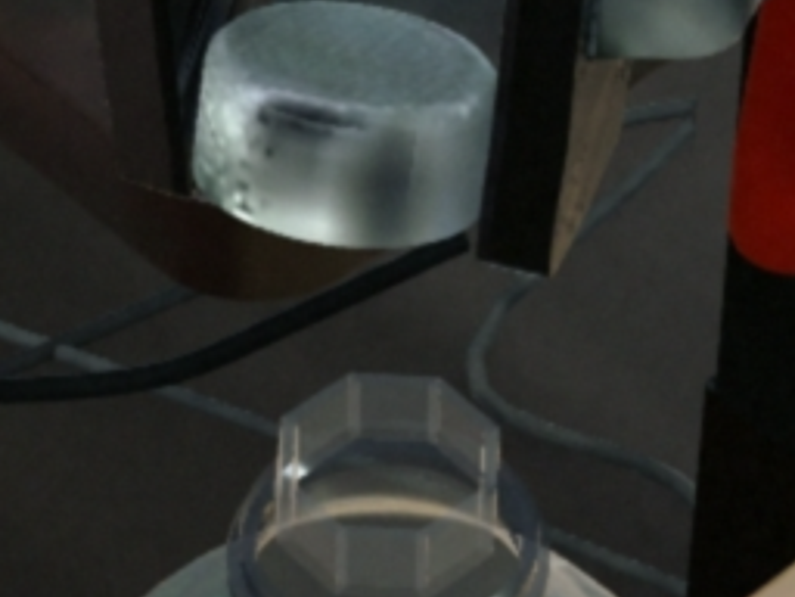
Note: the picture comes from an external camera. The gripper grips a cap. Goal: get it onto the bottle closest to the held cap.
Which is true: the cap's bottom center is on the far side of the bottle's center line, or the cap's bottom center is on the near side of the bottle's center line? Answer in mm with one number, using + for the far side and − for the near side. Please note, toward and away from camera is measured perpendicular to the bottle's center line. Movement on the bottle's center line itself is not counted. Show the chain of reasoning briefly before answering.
Bottom at [339, 180], bottle at [388, 455]
Gap along the axis ≈ 31.5 mm
Pushed straight on, it lands at [340, 423]
Its miss has a component of 32.8 px to the far side
Scale that way ≈ 8.23 px/mm
Offset = 32.8 / 8.23 = 4.0 mm
So: +4.0
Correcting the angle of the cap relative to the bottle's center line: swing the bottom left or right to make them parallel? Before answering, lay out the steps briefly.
Bottom at [339, 180]
10 mm back along its center line: [353, 74]
If it were straight, that would be at [339, 96]
The difference has a component of 14.0 px right
At about 11.79 px/mm, that's 14.0 / 11.79 = 1.2 mm
Its rear end leans asin(1.2 / 10) = 7° that way, so its bottom points left
So: right
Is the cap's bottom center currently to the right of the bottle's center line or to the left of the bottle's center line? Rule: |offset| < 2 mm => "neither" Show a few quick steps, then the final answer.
Bottom at [339, 180], bottle at [388, 455]
Gap along the axis ≈ 31.5 mm
Pushed straight on, it lands at [340, 423]
Its miss has a component of 48.4 px left
Scale that way ≈ 10.98 px/mm
Offset = 48.4 / 10.98 = 4.4 mm
So: left
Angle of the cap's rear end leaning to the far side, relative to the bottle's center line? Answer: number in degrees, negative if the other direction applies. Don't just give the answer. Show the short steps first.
If it were straight, the cap would be seen about 45° from end-on
It's seen about 66° from end-on
Its rear end leans 66 - 45 = 21° to the far side, so its bottom points to the near side
So: +21
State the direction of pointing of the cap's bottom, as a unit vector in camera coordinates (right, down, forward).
[-0.14, 0.88, 0.46]
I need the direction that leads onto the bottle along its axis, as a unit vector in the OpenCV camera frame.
[-0.04, 0.66, 0.75]
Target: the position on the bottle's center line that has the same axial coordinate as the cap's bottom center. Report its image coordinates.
[390, 213]
